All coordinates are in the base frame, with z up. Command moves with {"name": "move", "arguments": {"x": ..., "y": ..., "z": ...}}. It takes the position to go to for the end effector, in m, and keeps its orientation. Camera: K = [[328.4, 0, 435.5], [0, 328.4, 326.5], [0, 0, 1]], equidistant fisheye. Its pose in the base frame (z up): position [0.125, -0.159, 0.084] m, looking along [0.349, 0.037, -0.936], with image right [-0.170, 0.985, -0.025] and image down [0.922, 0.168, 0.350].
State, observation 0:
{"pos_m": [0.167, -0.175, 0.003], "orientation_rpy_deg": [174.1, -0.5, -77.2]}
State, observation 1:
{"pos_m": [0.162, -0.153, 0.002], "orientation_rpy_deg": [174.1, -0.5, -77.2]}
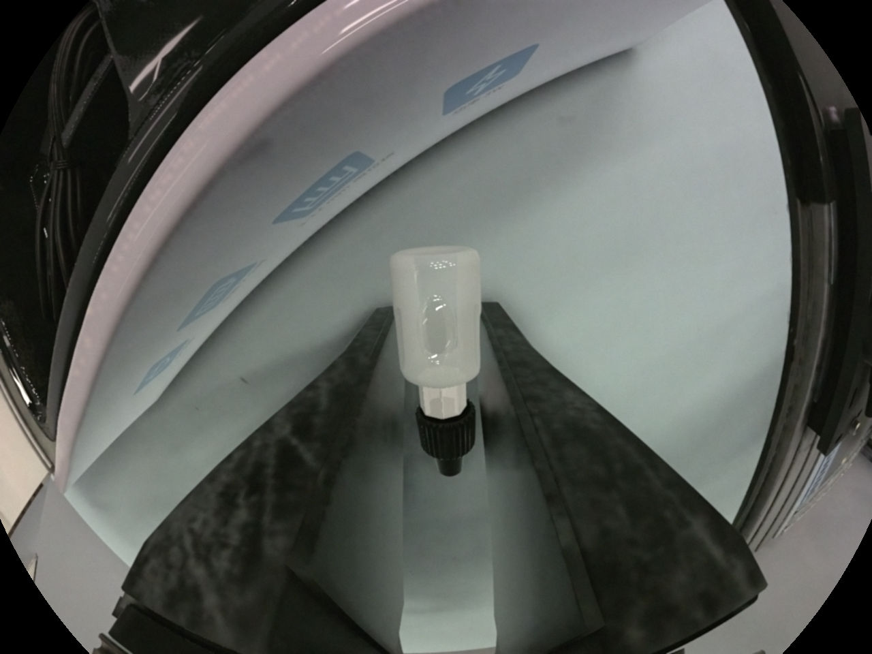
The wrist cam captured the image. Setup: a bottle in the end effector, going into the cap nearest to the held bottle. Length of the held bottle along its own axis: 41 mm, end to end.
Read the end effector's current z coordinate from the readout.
0.002 m

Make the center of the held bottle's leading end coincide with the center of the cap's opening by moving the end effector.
{"name": "move", "arguments": {"x": 0.163, "y": -0.152, "z": 0.002}}

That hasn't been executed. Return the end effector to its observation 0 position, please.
{"name": "move", "arguments": {"x": 0.167, "y": -0.175, "z": 0.003}}
